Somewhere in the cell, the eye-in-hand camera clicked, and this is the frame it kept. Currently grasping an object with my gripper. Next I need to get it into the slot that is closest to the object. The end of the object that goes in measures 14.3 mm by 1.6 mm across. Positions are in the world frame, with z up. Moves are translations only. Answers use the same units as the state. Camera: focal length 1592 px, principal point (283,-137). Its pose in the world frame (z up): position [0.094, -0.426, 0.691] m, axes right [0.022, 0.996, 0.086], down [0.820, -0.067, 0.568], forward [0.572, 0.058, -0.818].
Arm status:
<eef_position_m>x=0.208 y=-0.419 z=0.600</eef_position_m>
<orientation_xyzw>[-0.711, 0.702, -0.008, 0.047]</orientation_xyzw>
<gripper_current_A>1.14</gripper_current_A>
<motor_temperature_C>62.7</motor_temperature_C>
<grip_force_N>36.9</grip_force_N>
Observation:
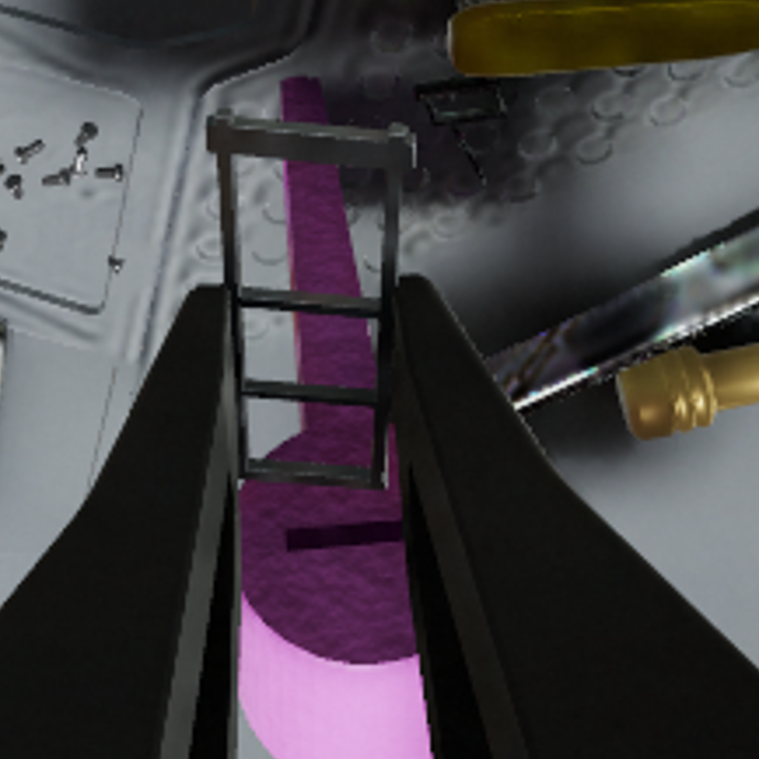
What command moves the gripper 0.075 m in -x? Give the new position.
x=0.133 y=-0.419 z=0.600

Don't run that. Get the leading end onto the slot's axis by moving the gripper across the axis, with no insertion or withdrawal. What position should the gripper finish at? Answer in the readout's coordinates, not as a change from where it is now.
x=0.208 y=-0.414 z=0.597
